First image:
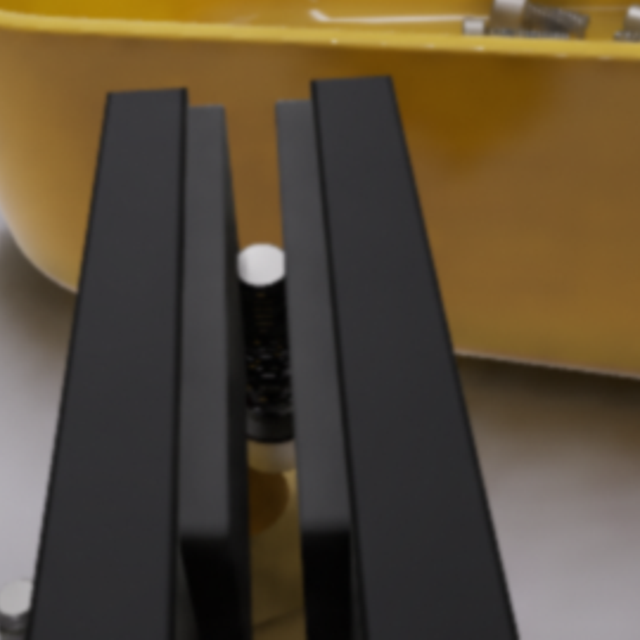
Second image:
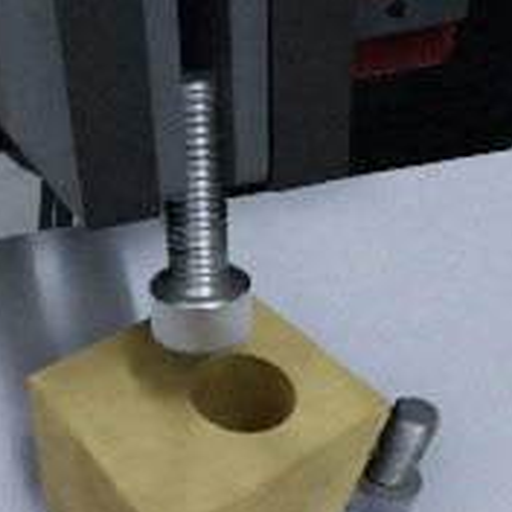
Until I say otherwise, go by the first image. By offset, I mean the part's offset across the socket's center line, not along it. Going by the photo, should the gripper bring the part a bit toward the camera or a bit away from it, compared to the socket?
A bit away from the camera, 1.9 mm.

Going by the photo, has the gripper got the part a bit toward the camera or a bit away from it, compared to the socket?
A bit toward the camera, 1.9 mm.

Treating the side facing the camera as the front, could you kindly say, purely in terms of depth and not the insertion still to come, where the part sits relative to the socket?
In front of it

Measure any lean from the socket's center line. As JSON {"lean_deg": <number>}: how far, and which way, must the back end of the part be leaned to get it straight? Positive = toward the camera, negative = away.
{"lean_deg": -15}

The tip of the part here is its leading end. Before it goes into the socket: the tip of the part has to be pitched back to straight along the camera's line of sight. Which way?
Toward the lens

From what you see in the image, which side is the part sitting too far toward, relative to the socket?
The right

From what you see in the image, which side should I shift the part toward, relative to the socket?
The left

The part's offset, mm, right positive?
5.0 mm
